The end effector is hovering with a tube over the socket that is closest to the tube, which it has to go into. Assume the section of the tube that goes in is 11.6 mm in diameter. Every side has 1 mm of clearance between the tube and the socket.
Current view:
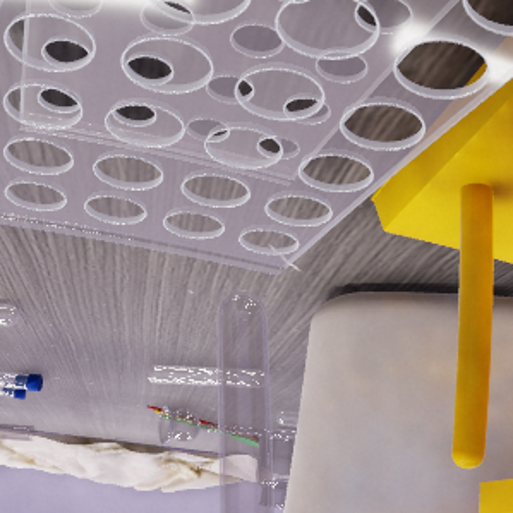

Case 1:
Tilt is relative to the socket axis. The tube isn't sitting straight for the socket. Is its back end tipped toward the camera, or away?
Toward

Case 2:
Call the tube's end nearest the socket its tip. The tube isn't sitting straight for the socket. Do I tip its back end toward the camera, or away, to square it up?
Away

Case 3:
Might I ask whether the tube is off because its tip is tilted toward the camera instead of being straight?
No

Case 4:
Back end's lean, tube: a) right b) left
a

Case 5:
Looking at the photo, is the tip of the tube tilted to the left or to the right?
To the left.

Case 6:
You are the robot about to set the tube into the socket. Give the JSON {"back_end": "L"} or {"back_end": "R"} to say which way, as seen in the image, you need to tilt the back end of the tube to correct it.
{"back_end": "L"}

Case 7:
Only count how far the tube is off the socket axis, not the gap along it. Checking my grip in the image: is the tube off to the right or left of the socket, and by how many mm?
Left, 5 mm
